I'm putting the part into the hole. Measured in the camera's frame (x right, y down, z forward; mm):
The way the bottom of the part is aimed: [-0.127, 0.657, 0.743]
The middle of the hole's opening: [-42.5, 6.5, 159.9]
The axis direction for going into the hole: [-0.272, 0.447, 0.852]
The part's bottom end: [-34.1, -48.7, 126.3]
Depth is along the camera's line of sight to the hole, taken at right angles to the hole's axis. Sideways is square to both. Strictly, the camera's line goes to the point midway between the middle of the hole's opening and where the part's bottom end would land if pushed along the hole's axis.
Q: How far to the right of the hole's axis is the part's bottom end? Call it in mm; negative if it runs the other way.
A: -5.1
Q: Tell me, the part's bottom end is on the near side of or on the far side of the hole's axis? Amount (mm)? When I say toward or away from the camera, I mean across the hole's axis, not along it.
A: 33.5 mm to the far side
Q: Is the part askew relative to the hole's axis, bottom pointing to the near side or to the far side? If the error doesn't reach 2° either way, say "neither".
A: Near side
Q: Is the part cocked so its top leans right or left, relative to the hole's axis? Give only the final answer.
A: Left
